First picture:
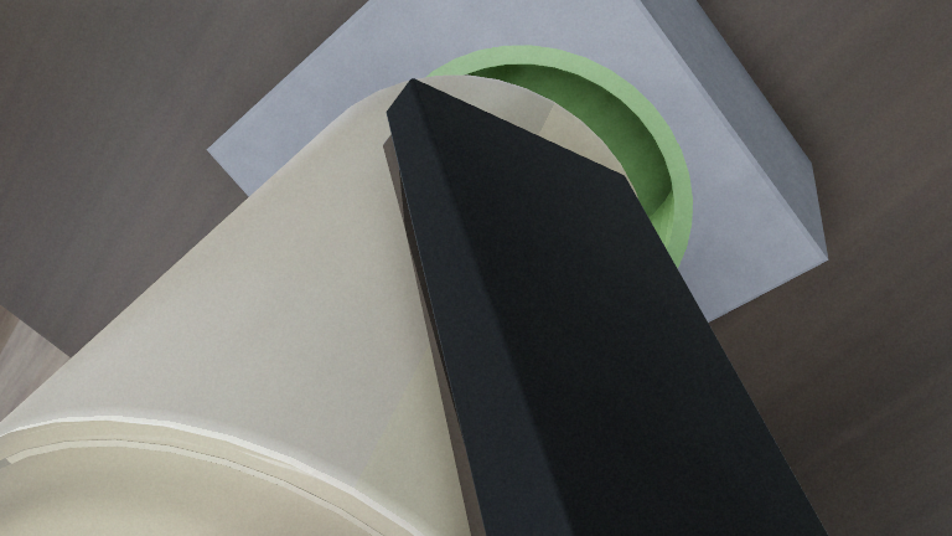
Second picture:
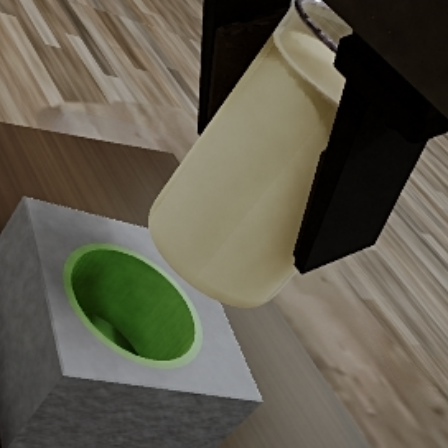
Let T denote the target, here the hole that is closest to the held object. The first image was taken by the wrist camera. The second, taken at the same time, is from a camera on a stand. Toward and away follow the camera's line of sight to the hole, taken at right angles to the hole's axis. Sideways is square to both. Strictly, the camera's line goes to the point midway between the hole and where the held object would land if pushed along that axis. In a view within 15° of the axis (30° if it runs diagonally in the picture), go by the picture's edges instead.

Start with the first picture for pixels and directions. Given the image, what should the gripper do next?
Move the held object 5 mm right and 8 mm to the far side. Then push it straight in.
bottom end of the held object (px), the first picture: (472, 242)
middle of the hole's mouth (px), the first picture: (527, 206)
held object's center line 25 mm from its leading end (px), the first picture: (419, 339)
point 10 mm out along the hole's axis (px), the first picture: (515, 230)
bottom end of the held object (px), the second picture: (209, 252)
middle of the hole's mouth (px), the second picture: (134, 301)
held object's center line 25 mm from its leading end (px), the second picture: (252, 199)
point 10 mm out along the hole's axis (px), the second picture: (149, 283)
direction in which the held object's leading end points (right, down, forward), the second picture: [-0.48, 0.71, 0.52]
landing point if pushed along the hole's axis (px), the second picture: (157, 317)
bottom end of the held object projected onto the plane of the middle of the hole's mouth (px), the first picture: (523, 154)
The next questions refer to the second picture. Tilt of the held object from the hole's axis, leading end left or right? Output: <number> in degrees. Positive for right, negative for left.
1
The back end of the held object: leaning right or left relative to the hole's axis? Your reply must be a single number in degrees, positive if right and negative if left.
-1
